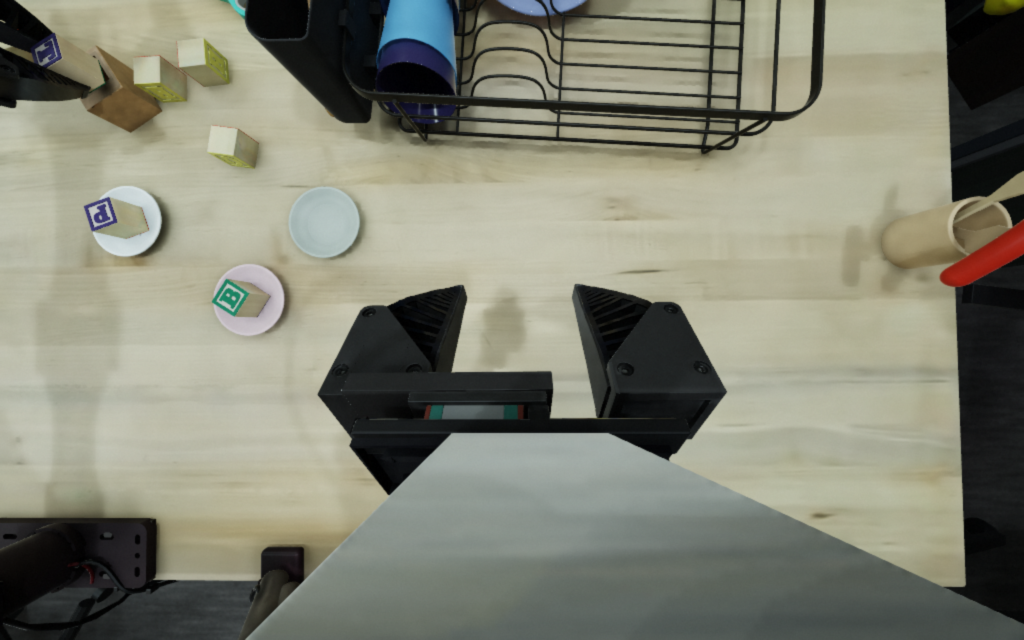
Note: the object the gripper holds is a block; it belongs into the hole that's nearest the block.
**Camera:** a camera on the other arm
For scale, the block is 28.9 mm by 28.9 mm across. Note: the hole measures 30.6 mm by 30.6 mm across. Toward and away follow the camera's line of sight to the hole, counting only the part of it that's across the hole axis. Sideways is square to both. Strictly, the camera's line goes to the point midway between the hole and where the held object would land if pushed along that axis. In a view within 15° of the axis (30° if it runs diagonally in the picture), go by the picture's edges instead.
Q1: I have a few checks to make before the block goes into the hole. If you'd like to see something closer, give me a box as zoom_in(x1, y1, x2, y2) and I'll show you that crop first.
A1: zoom_in(0, 10, 150, 160)
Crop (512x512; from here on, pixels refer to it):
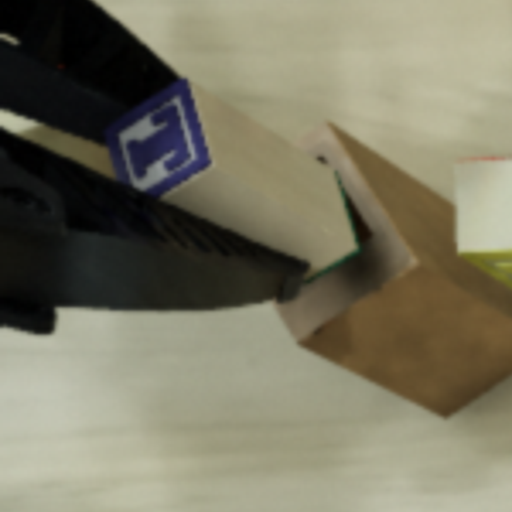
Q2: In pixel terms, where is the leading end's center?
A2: x=311, y=234
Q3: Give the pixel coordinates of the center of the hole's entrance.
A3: x=306, y=222
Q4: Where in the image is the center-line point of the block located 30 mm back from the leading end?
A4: x=155, y=145
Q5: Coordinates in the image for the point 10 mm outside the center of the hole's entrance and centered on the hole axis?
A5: x=262, y=196
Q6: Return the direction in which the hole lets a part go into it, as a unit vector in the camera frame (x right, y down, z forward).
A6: [0.02, 0.02, 1.00]
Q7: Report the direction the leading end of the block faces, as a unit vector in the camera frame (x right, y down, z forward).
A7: [0.13, 0.08, 0.99]
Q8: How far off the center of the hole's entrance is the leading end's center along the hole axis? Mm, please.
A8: 9.4 mm
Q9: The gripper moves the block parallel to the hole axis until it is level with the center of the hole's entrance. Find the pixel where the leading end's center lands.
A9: x=351, y=257
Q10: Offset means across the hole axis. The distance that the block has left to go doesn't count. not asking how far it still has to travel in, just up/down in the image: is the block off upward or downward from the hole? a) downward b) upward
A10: a
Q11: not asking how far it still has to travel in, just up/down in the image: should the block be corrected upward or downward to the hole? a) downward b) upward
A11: b
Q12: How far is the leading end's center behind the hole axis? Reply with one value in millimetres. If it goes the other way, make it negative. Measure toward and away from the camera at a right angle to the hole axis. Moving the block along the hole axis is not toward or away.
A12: -18.0
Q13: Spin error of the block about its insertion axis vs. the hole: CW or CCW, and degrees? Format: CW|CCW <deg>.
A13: CW 10
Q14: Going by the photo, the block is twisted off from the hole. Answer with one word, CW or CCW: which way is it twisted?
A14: CW
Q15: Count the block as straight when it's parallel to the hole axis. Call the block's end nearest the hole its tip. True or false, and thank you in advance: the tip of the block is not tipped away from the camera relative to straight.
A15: True
